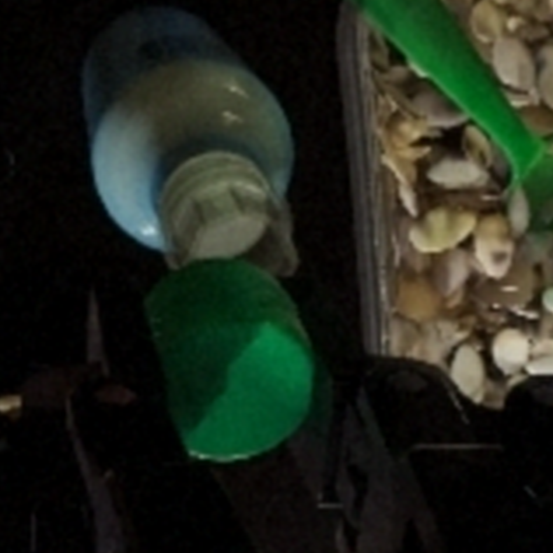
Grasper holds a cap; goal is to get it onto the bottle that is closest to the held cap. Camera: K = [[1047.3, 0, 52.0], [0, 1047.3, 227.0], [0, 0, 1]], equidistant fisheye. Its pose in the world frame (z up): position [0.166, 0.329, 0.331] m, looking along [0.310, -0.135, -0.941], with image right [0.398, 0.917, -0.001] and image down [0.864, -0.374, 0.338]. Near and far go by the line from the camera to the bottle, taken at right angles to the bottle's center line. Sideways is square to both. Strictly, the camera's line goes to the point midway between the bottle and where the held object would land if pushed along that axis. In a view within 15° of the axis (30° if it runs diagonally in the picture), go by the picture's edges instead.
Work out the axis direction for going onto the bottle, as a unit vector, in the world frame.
[0.00, 0.00, -1.00]
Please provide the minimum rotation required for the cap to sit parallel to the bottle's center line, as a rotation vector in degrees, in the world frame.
[0, -5, 0]
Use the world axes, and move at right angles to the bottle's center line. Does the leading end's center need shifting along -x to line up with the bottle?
No
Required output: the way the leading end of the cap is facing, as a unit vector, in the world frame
[-0.09, 0.00, -1.00]
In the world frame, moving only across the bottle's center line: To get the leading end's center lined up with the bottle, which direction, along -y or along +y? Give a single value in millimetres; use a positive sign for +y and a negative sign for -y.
8
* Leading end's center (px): (213,328)
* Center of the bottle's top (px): (241,263)
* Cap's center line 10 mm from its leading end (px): (224,362)
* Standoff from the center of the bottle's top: 21 mm
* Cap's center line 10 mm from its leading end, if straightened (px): (222,357)
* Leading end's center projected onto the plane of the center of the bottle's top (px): (196,276)
